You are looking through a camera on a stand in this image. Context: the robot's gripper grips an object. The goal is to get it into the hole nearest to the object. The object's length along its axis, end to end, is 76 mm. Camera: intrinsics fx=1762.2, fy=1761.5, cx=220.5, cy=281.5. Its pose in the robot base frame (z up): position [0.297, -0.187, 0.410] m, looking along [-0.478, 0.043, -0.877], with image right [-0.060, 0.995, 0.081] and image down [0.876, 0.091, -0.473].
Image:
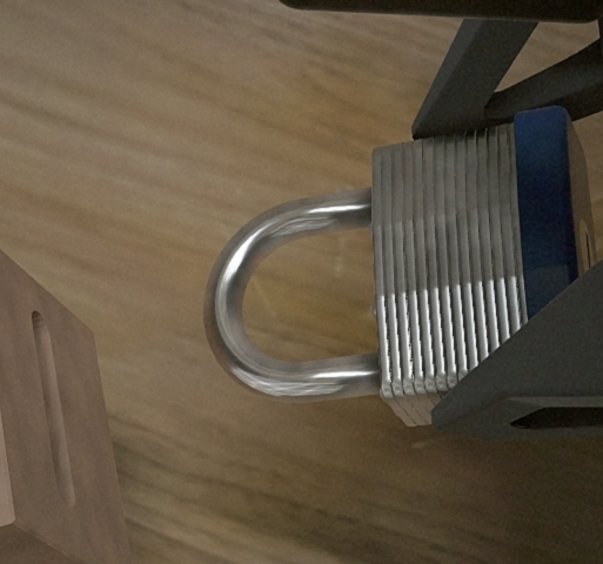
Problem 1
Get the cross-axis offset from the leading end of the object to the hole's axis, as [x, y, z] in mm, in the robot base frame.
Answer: [8.8, 2.3, -0.3]

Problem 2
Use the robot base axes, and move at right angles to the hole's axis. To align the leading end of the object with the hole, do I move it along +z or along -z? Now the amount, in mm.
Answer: -z, 0.3 mm

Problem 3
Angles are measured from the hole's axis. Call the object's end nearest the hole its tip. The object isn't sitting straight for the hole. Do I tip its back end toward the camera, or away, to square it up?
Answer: Away

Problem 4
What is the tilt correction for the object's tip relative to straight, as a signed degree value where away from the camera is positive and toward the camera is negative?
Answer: -6°

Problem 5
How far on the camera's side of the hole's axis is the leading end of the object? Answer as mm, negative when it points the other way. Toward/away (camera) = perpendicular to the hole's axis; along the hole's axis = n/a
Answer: -3.7

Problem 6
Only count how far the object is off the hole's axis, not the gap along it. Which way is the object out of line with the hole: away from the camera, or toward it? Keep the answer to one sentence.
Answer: It is out of line away from the camera.

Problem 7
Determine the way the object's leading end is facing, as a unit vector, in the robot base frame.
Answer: [0.02, -0.90, -0.43]

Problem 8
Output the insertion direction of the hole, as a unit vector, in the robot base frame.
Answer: [0.22, -0.88, -0.42]

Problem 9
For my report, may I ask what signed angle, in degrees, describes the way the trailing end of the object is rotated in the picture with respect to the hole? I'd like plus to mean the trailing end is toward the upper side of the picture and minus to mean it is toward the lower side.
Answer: -9°

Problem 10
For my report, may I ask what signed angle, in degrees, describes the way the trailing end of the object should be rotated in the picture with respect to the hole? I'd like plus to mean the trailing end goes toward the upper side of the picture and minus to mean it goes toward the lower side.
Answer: +9°

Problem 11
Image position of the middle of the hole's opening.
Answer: [53, 407]

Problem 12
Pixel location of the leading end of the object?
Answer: [204, 313]

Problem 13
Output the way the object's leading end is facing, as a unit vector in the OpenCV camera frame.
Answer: [-0.93, 0.14, 0.33]

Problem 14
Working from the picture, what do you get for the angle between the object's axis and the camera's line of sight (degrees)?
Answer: 70°

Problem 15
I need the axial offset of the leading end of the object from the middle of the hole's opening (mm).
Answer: 34.5 mm

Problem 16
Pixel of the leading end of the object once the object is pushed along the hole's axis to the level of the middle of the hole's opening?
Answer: [46, 365]
